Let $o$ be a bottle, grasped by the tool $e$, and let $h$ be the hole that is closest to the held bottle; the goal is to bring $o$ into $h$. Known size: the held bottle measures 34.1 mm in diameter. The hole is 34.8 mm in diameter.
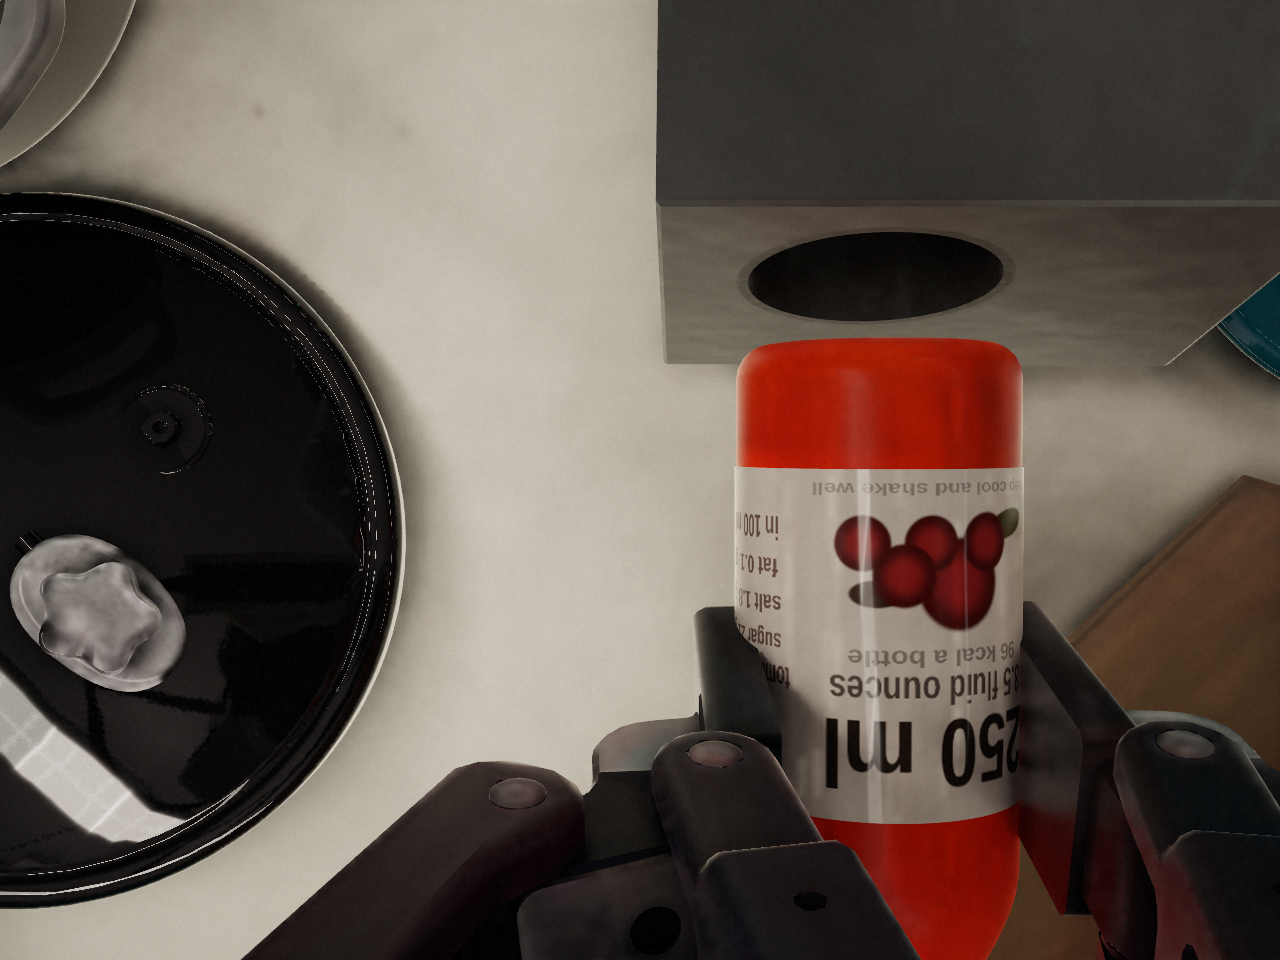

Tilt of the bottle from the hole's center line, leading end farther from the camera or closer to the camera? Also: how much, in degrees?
closer, 13°
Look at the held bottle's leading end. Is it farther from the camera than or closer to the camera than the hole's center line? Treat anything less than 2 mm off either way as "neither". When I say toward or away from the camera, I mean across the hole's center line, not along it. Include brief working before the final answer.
Leading end at [877, 344], hole at [873, 280]
Gap along the axis ≈ 16.3 mm
Pushed straight in, it lands at [874, 217]
Its miss has a component of 63.2 px closer to the camera
Scale that way ≈ 2.84 px/mm
Offset = 63.2 / 2.84 = 22.3 mm
=> closer
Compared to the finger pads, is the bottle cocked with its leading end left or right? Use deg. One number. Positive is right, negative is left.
1
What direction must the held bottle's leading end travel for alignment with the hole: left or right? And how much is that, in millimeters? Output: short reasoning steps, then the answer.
Leading end at [877, 344], hole at [873, 280]
Gap along the axis ≈ 16.3 mm
Pushed straight in, it lands at [874, 217]
Its miss has a component of 1.8 px right
Scale that way ≈ 7.79 px/mm
Offset = 1.8 / 7.79 = 0.2 mm
=> left, 0.2 mm
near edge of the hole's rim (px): [872, 232]
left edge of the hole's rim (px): [748, 286]
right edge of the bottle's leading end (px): [1014, 342]
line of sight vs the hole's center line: 70°
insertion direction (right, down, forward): [0.01, -0.98, 0.21]
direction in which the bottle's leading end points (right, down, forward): [0.00, -1.00, -0.03]
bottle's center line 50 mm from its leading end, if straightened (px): [887, 771]
